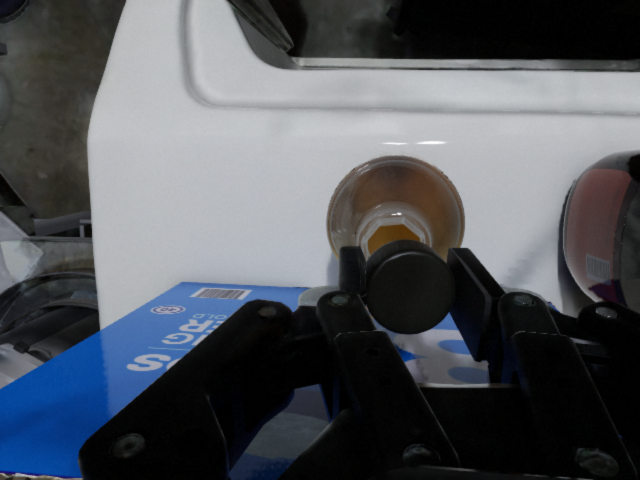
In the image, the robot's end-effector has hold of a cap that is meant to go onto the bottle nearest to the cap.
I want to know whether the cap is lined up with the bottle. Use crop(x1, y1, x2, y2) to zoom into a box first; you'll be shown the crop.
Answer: crop(330, 220, 490, 380)
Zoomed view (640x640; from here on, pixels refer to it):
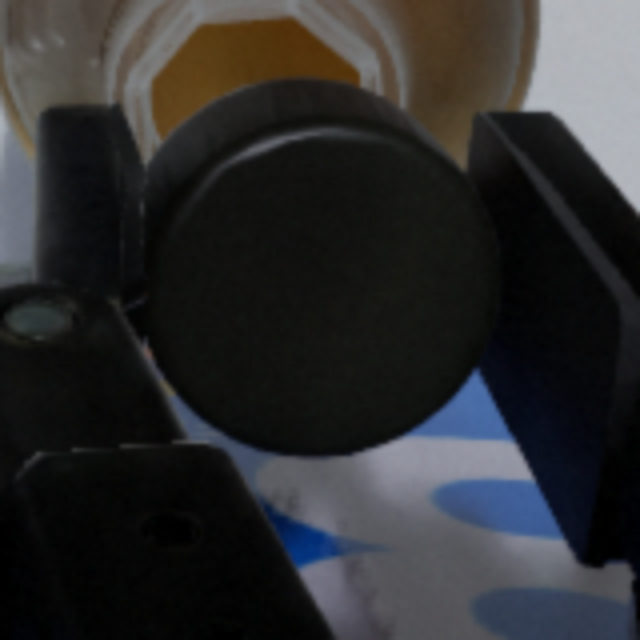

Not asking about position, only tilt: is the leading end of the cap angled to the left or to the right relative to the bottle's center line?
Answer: Left

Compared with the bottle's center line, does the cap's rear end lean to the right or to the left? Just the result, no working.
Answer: Right

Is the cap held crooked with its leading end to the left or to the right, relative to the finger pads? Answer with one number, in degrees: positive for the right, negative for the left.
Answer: -1.2

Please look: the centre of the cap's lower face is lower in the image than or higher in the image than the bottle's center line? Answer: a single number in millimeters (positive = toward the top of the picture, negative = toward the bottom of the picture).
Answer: -8.0

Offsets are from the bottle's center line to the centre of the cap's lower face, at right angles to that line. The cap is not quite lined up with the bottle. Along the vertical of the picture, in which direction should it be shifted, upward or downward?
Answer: Upward

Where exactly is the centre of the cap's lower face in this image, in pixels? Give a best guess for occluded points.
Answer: (294, 245)

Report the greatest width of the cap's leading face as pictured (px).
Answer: 349 px

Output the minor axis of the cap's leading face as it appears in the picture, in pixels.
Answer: 327 px

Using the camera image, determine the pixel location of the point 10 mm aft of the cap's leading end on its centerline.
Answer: (316, 282)

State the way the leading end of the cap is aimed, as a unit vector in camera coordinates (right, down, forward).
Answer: [-0.01, -0.21, 0.98]

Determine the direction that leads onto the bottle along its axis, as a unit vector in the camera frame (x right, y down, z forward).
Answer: [0.16, -0.18, 0.97]

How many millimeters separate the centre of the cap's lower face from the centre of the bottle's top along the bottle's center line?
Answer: Hard to tell from nearly end-on: probably 0 to 18 mm. A look from the side would settle it.

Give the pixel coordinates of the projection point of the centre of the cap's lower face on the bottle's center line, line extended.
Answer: (255, 153)

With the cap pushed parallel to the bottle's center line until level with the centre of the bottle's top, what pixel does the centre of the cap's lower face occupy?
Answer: (293, 218)

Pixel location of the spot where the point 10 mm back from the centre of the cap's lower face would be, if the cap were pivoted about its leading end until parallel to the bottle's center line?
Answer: (296, 277)

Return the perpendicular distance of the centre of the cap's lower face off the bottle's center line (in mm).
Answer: 8.8 mm
